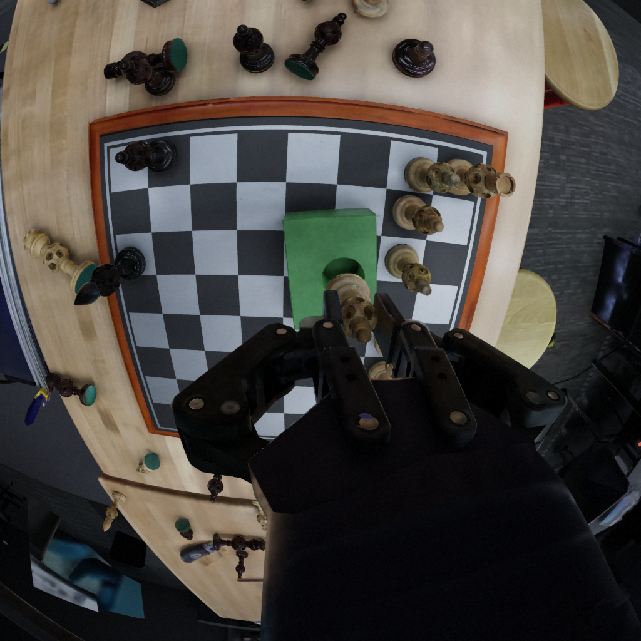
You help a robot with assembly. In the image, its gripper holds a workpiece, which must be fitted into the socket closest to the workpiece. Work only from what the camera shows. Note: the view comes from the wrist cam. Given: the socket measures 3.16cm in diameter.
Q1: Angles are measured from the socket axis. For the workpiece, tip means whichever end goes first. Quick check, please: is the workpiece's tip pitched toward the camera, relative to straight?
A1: No
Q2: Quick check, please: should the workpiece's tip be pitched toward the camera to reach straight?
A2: Yes
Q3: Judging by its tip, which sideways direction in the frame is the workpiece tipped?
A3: Left
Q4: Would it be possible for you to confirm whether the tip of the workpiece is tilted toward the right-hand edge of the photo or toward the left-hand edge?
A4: It is tilted toward the left-hand edge.
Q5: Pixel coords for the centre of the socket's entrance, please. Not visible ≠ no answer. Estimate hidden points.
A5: (343, 277)
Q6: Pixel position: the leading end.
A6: (346, 294)
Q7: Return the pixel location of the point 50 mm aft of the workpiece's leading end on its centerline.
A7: (357, 323)
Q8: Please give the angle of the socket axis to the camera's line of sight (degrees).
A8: 21°
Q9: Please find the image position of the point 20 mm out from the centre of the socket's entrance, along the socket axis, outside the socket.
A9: (346, 288)
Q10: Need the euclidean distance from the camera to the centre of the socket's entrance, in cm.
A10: 23.4 cm
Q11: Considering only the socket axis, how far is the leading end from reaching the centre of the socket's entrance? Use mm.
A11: 30.7 mm
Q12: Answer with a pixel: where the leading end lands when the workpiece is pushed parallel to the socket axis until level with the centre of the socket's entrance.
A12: (342, 277)
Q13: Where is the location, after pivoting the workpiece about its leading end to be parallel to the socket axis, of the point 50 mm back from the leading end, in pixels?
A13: (356, 333)
